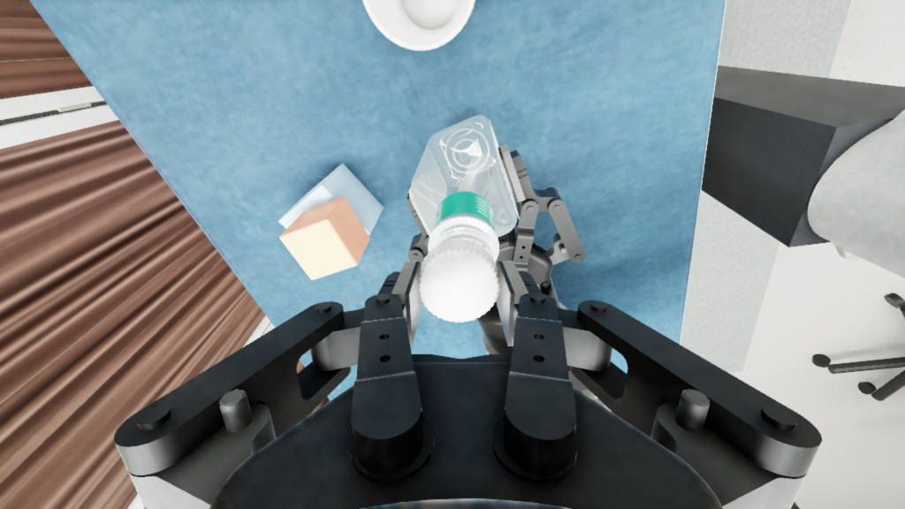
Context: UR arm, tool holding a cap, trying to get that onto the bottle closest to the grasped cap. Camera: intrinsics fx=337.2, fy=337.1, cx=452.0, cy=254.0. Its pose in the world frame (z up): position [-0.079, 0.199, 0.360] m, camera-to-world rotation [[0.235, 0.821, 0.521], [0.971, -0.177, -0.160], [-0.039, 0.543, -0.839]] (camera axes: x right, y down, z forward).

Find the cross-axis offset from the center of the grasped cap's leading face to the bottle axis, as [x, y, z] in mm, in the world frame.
[-1.1, 2.2, 0.0]

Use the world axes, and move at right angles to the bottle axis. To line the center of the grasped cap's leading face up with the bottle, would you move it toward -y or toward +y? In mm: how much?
+y, 2.2 mm

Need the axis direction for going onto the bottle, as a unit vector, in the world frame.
[0.00, 0.00, -1.00]

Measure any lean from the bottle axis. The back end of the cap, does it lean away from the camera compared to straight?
No

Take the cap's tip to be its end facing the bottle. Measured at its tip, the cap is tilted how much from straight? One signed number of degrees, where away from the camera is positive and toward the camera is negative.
+13°

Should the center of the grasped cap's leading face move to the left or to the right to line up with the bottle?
right

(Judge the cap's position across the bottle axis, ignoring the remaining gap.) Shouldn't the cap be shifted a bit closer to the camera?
Yes

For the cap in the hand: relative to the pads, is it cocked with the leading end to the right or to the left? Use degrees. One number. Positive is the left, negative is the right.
0

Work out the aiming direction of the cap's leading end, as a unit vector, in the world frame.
[0.21, -0.07, -0.98]

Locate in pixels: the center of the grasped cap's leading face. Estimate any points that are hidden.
(458, 275)

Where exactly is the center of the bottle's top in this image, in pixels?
(462, 264)

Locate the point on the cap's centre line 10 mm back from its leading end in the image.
(458, 284)

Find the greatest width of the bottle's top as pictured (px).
62 px

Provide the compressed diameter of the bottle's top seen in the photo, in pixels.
51 px

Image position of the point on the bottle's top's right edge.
(494, 265)

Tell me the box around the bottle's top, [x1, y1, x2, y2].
[432, 237, 494, 288]

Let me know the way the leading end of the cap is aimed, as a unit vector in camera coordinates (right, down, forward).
[0.02, -0.35, 0.94]

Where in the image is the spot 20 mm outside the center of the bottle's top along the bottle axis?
(462, 290)

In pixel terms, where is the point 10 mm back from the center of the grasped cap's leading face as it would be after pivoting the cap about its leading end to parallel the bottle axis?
(458, 288)

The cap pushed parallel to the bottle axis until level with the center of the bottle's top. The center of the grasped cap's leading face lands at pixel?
(458, 267)
